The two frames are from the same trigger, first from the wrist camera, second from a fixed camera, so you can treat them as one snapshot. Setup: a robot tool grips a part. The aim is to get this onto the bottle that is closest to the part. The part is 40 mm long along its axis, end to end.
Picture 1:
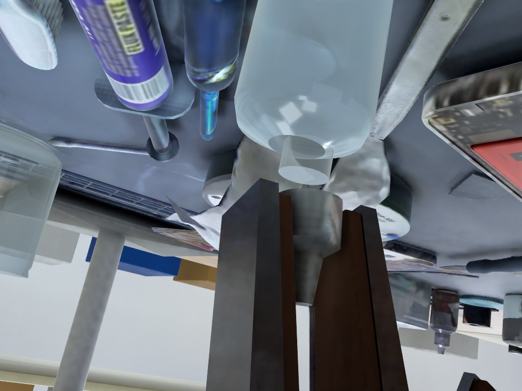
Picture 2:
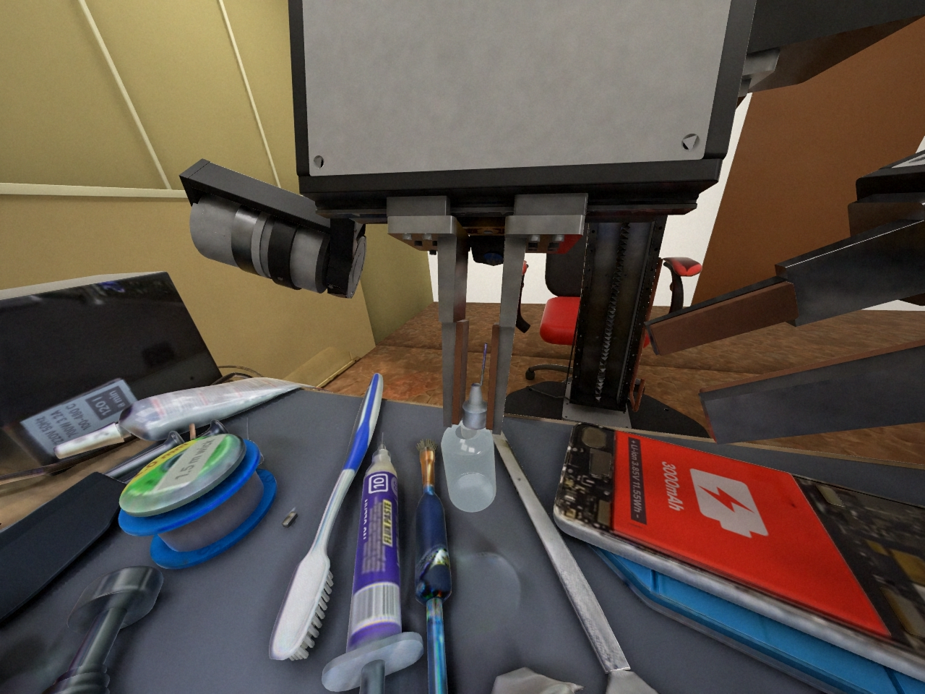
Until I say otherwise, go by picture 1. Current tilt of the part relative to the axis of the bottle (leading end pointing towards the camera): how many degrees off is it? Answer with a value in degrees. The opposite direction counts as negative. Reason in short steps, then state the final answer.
Leading end at [309, 200]
20 mm back along its center line: [300, 305]
If it were straight, that would be at [291, 304]
The difference has a component of 0.6 px towards the camera
At about 0.47 px/mm, that's 0.6 / 0.47 = 1.3 mm
Its tail end leans asin(1.3 / 20) = 4° that way, so its leading end points away from the camera
Final answer: -4

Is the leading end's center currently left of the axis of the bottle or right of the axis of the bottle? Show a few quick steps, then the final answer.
Leading end at [309, 200], bottle at [303, 176]
Gap along the axis ≈ 3.4 mm
Pushed straight on, it lands at [311, 184]
Its miss has a component of 9.5 px right
Scale that way ≈ 5.26 px/mm
Offset = 9.5 / 5.26 = 1.8 mm
Final answer: Right

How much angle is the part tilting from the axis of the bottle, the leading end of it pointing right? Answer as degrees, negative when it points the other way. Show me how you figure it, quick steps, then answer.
Leading end at [309, 200]
20 mm back along its center line: [300, 305]
If it were straight, that would be at [291, 304]
The difference has a component of 9.7 px right
At about 5.58 px/mm, that's 9.7 / 5.58 = 1.7 mm
Its tail end leans asin(1.7 / 20) = 5° that way, so its leading end points left
Final answer: -5

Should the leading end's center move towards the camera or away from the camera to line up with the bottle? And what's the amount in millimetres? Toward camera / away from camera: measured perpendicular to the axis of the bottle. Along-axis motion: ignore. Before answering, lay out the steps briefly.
Picture 1: leading end at [309, 200], bottle at [303, 176]
Picture 2: leading end at [475, 421], bottle at [470, 423]
Let g be the gap along the axis, d the offset away from picture 1's camera, and s the offset to the right in picture 1
s ≈ 1.8 mm
In picture 1 it looks 4.5 mm out along the axis: 0.94 g + 0.33 d = 4.5
In picture 2 it looks 0.5 mm out along the axis: 0.75 g - 0.63 d + 0.18 s = 0.5
Solving: g = 3.4 mm, d = 3.8 mm
Final answer: 3.8 mm towards
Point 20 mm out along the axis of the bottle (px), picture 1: [284, 281]
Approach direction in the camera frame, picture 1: [0.19, -0.94, 0.28]
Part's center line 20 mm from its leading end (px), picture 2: [475, 384]
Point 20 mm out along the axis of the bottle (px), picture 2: [467, 389]
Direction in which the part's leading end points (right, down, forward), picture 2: [0.01, 0.94, 0.35]
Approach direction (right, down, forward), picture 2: [0.08, 0.90, 0.43]
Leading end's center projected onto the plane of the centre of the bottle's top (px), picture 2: [476, 426]

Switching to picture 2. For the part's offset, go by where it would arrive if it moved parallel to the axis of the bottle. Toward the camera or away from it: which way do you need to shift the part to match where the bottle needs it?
Away

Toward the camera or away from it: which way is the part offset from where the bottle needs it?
Toward

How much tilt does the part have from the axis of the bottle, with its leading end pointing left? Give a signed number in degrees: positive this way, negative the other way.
+4

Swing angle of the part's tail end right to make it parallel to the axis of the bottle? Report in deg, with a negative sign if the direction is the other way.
-4
